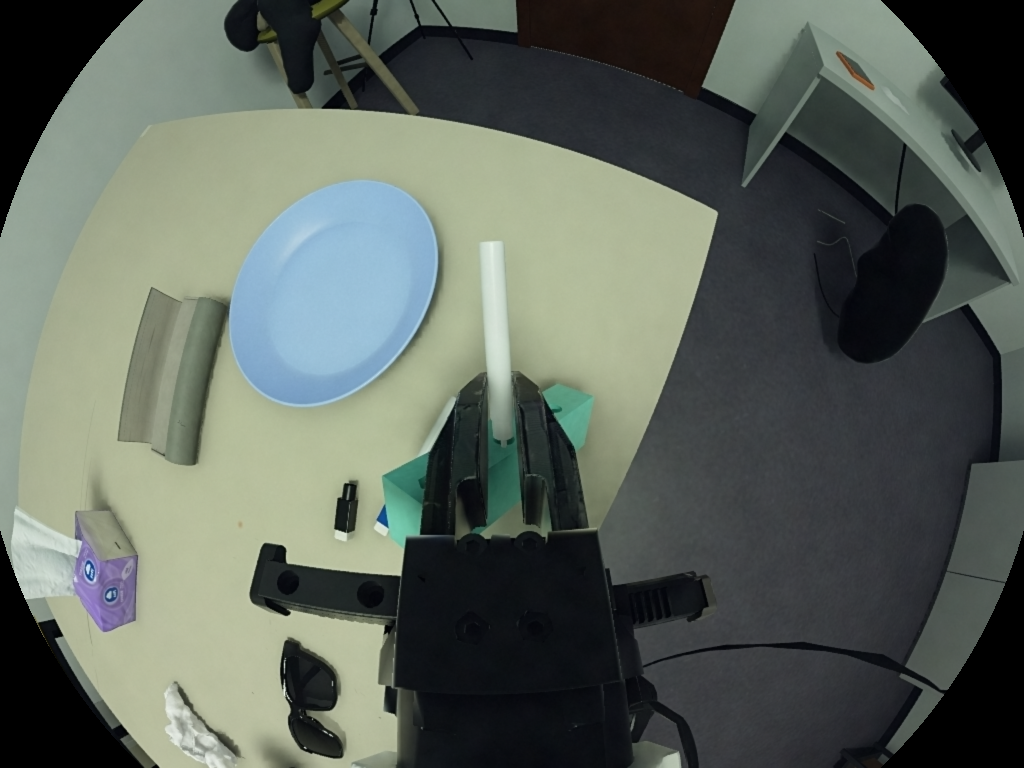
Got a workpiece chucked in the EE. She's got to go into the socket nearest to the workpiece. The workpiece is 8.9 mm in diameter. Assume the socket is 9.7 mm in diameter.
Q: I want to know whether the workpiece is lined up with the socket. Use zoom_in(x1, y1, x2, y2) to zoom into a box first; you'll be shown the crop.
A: zoom_in(440, 370, 580, 510)
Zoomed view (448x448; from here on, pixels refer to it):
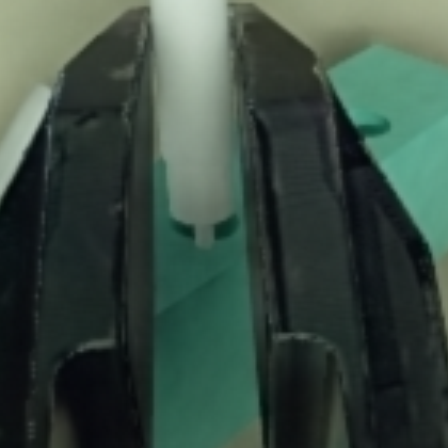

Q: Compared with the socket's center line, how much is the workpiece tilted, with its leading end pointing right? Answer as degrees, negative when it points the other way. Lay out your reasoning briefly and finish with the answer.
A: Leading end at (205, 247)
30 mm back along its center line: (190, 23)
If it were straight, that would be at (227, 25)
The difference has a component of 37.0 px left
At about 8.8 px/mm, that's 37.0 / 8.8 = 4.2 mm
Its rear end leans asin(4.2 / 30) = 8° that way, so its leading end points right
Answer: +8

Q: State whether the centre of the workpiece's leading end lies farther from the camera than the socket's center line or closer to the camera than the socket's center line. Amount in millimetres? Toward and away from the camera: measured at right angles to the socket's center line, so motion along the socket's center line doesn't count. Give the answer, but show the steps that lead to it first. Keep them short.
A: Leading end at (205, 247), socket at (203, 220)
Gap along the axis ≈ 1.6 mm
Pushed straight in, it lands at (204, 258)
Its miss has a component of 37.9 px closer to the camera
Scale that way ≈ 4.12 px/mm
Offset = 37.9 / 4.12 = 9.2 mm
Answer: Closer, 9.2 mm

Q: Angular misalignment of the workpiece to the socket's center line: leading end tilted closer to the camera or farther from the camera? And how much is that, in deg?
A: 0°
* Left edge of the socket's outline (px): (166, 216)
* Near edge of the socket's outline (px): (201, 240)
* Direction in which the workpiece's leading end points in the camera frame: [0.05, 0.93, 0.38]
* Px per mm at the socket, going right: 7.6
